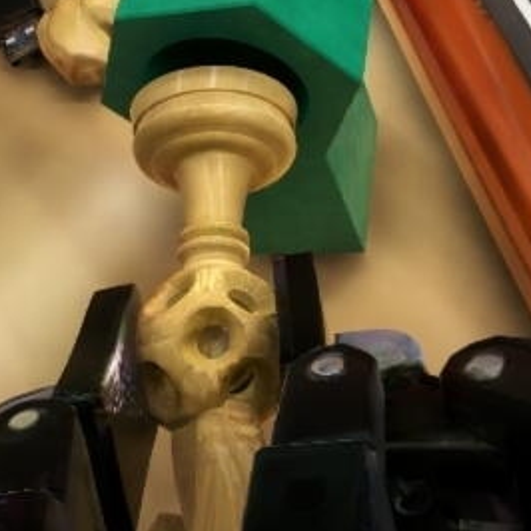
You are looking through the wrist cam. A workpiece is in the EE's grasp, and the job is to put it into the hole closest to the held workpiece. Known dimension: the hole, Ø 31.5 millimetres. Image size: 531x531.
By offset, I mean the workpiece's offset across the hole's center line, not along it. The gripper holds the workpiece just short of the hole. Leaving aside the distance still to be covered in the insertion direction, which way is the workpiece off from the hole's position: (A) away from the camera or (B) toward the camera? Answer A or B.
A
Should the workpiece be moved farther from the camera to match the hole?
No
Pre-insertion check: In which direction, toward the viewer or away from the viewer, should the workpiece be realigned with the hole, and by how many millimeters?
Toward the viewer, 2.2 mm
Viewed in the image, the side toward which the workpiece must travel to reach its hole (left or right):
Right
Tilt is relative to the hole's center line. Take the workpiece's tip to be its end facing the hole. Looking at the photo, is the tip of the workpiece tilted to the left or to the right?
To the left.
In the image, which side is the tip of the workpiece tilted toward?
Left
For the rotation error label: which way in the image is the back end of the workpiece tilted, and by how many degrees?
Right, 12°
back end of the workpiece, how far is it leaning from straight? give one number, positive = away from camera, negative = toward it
+3°
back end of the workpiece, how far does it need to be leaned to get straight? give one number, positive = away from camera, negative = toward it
-3°
